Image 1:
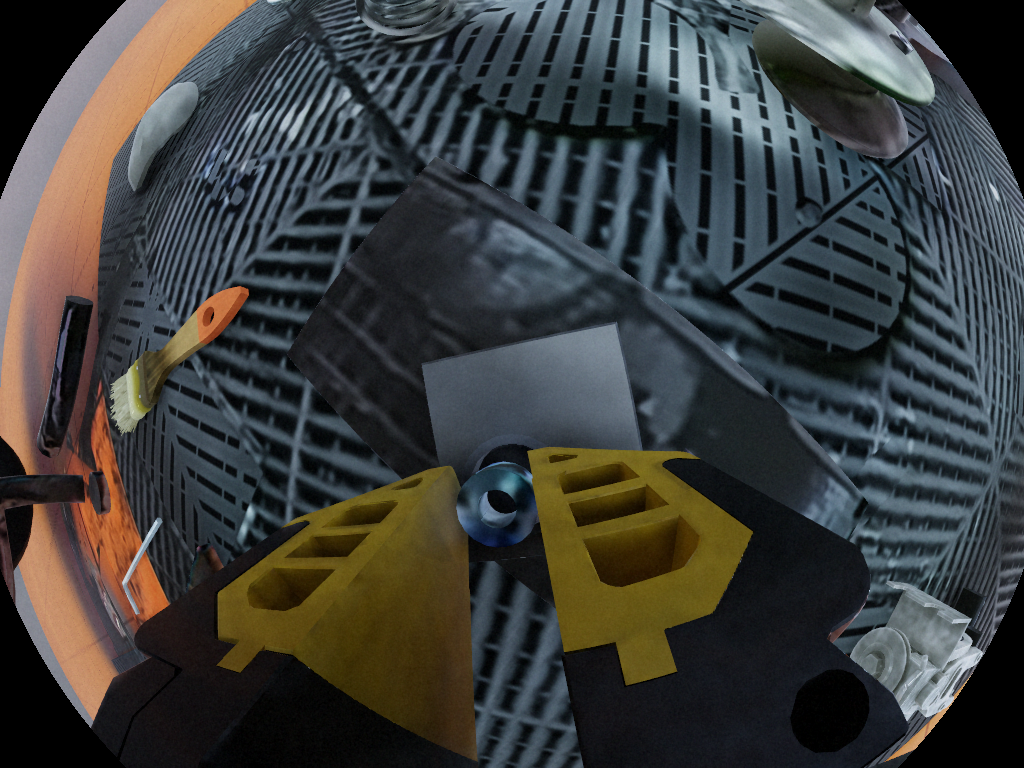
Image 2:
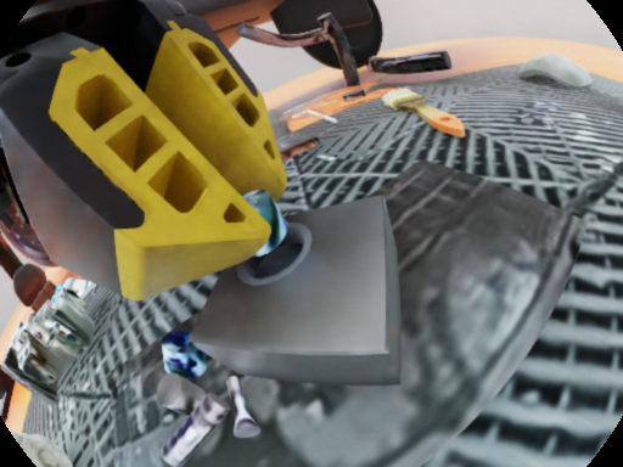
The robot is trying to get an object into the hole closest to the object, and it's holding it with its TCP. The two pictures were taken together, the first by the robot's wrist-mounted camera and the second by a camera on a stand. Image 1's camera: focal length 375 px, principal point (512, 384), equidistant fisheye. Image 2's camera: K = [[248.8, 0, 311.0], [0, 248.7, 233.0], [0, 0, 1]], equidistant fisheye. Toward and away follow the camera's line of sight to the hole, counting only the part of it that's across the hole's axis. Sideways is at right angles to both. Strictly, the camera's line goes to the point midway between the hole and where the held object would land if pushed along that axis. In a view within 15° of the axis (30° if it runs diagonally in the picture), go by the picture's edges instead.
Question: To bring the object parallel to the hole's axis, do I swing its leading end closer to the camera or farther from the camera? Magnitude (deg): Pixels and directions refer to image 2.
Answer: Closer, 2 degrees

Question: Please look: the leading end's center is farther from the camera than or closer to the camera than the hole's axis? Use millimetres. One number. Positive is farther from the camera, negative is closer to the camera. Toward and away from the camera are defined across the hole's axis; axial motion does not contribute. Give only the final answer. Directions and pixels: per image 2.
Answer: +2
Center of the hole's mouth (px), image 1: (513, 487)
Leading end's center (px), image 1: (505, 496)
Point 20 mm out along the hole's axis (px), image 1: (498, 508)
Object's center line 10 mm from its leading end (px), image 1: (498, 505)
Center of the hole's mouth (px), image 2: (272, 250)
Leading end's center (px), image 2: (264, 238)
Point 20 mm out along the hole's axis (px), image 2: (240, 203)
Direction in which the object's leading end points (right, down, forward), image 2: [0.37, 0.70, 0.61]
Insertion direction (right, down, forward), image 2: [0.38, 0.72, 0.58]
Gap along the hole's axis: 5 mm
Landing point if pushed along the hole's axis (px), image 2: (270, 248)
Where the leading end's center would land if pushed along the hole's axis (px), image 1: (508, 492)
